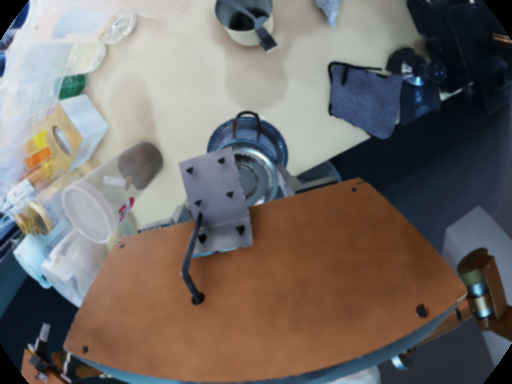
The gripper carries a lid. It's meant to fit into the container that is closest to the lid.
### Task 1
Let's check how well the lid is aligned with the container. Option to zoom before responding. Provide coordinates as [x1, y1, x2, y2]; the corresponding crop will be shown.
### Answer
[140, 100, 290, 250]
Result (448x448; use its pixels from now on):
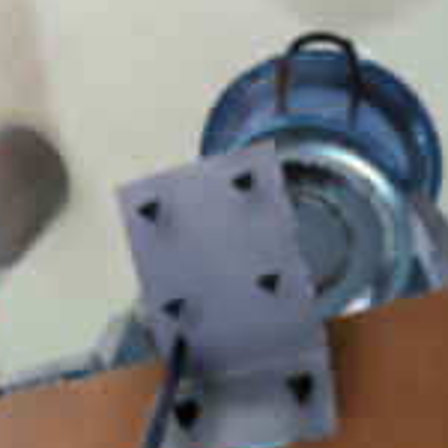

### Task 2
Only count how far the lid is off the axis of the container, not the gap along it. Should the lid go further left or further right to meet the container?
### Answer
right
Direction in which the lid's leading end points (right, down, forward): [-0.07, -0.49, 0.87]
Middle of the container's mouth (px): (304, 222)
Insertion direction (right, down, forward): [0.06, -0.52, 0.85]
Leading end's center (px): (291, 243)

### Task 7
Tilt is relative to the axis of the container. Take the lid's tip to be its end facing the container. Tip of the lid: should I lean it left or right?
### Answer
Right.

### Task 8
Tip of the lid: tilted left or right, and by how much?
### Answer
Left by 6.7°
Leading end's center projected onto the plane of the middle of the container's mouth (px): (295, 232)
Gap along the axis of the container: 7.8 mm

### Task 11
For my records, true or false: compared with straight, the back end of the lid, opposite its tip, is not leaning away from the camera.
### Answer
True

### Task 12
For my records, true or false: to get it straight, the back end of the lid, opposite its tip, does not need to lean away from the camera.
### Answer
False

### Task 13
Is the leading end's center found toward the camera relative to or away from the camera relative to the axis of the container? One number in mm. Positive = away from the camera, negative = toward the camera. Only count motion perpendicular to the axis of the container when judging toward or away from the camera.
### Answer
4.4

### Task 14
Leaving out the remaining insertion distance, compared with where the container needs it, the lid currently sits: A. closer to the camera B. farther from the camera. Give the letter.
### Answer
B
